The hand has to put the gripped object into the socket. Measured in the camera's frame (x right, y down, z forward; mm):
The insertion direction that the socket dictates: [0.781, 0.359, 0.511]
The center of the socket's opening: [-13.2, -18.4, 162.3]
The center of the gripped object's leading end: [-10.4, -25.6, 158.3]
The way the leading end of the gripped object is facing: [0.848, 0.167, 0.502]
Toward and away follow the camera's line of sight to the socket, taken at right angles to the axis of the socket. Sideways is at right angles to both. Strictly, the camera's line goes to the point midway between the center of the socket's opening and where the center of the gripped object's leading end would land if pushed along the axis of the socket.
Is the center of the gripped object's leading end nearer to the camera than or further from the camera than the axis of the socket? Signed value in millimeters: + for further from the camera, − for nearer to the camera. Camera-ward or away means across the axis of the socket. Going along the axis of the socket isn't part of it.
-2
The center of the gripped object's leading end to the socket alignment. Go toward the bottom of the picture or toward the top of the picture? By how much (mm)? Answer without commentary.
Down, 8 mm
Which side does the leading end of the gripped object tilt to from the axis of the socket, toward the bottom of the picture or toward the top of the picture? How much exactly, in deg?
Up, 12 deg
